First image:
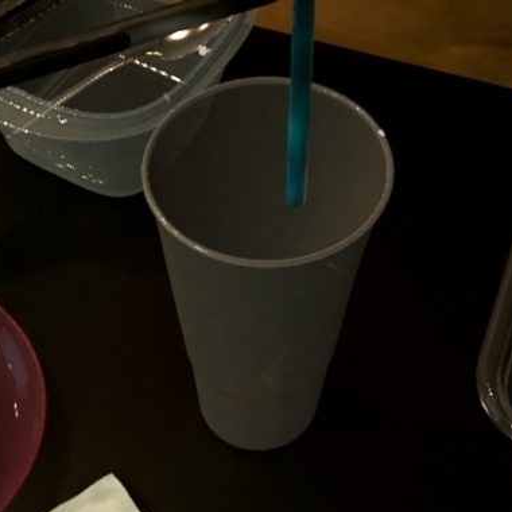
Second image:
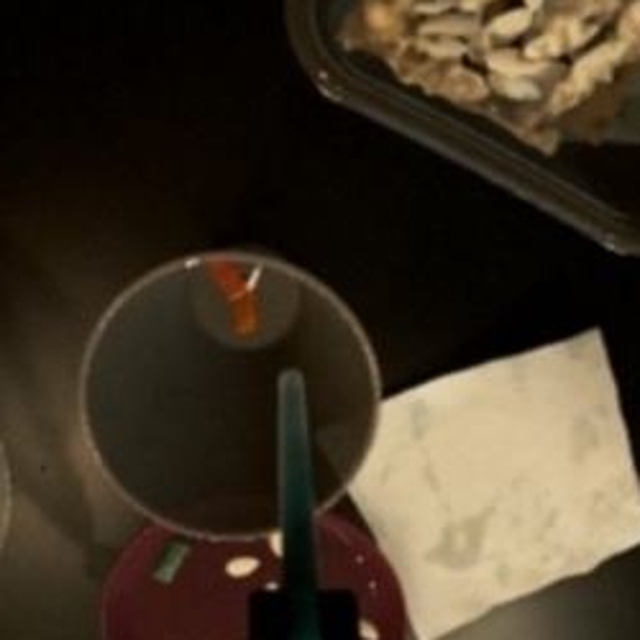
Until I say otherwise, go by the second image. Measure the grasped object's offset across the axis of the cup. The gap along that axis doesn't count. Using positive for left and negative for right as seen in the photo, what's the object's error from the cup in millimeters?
-19.6 mm
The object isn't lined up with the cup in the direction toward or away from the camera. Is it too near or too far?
Too near
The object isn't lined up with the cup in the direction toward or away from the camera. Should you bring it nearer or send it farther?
Farther
